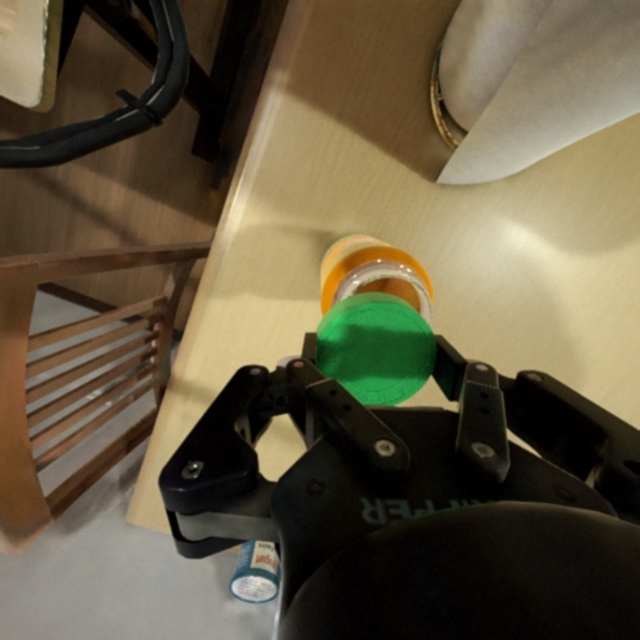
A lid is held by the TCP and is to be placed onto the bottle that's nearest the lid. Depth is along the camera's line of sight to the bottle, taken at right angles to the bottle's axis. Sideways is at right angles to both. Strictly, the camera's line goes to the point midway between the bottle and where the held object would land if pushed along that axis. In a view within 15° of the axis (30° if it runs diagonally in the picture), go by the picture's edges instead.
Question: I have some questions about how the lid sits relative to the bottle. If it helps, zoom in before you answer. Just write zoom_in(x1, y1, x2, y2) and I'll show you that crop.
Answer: zoom_in(270, 200, 530, 460)
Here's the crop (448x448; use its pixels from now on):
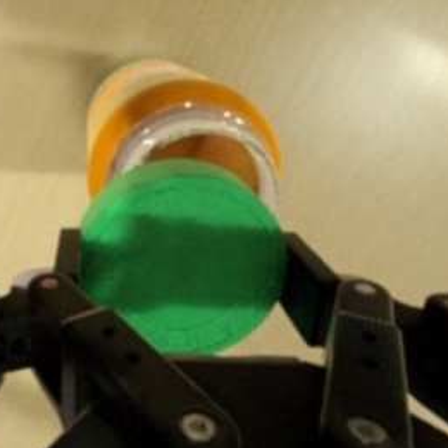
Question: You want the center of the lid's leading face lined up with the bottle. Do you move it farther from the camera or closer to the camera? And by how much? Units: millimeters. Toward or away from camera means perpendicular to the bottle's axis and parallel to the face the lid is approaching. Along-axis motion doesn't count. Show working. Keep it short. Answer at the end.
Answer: Leading end at (171, 251), bottle at (200, 207)
Gap along the axis ≈ 14.5 mm
Pushed straight on, it lands at (165, 235)
Its miss has a component of 9.1 px farther from the camera
Scale that way ≈ 2.34 px/mm
Offset = 9.1 / 2.34 = 3.9 mm
Answer: 3.9 mm closer
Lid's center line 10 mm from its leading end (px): (176, 264)
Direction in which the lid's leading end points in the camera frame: [0.00, -0.37, 0.93]
